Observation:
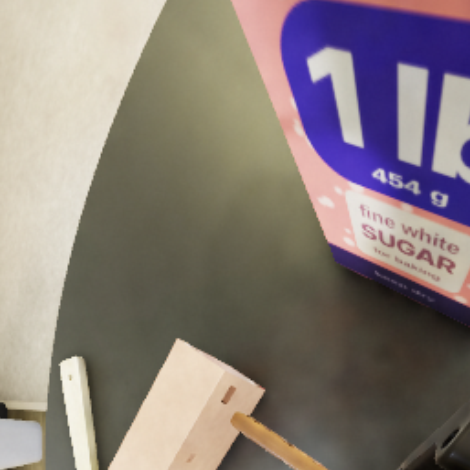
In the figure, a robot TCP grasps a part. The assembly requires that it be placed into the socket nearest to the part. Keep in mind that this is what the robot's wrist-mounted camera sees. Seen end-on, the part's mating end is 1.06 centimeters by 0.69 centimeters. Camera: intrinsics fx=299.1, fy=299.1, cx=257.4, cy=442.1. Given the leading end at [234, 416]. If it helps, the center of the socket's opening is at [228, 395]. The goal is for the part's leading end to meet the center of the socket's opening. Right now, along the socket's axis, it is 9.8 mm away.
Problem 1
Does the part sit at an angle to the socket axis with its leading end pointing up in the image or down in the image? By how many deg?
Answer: Down, 2°

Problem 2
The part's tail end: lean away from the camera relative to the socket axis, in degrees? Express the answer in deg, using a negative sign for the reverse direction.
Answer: 4

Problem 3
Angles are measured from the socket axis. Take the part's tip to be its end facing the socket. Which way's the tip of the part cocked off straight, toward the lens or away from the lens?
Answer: Toward

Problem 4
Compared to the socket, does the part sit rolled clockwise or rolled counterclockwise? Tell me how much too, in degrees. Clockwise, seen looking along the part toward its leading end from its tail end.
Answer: Unclear from this view: somewhere between 9° clockwise and 39° counterclockwise. I'd look again from closer, or from another side.

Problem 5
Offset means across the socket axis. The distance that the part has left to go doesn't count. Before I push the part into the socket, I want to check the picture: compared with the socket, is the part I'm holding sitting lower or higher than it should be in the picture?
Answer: lower

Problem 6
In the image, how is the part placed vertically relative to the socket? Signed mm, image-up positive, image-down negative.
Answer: -8.2 mm

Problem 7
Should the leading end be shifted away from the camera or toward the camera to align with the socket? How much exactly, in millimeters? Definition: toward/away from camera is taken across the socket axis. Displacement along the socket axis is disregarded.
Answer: Unclear from this view: probably between 4.0 mm toward and 6.0 mm away. A closer look or another angle would help.
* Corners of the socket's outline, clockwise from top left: [230, 385], [237, 387], [226, 404], [220, 402]
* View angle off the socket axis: 62°
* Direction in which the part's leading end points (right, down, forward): [-0.79, -0.56, 0.25]
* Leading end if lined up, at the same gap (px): [241, 403]
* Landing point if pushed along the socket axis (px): [222, 407]
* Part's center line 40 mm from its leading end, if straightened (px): [288, 456]
